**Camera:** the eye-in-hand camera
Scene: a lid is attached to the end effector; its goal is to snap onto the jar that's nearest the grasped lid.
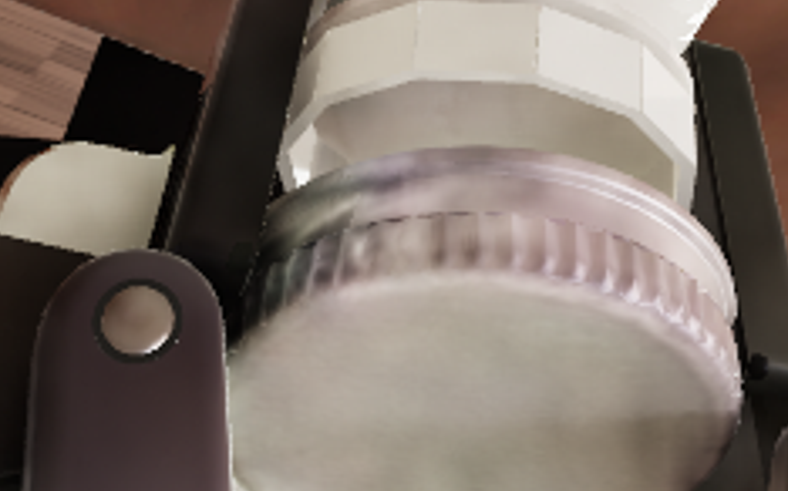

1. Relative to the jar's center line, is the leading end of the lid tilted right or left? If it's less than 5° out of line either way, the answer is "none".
none
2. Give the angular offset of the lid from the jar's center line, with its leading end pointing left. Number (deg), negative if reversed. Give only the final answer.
+4
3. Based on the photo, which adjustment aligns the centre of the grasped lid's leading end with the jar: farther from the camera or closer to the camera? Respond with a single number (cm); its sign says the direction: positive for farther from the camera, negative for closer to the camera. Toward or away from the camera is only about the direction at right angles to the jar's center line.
-0.2
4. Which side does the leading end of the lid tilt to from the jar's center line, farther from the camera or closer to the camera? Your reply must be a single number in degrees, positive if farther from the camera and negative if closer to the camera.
+9
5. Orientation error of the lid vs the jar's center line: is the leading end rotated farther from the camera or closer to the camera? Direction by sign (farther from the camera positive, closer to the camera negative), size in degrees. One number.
+9
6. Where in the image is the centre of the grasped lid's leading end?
(474, 310)
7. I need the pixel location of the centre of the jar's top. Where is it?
(484, 185)
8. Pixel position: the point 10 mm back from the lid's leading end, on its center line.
(472, 432)
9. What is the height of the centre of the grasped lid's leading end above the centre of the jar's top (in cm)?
1.0 cm
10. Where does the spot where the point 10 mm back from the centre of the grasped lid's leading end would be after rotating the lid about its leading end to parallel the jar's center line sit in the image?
(463, 441)
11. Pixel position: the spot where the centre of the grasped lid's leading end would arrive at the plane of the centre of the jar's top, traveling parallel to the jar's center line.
(483, 197)
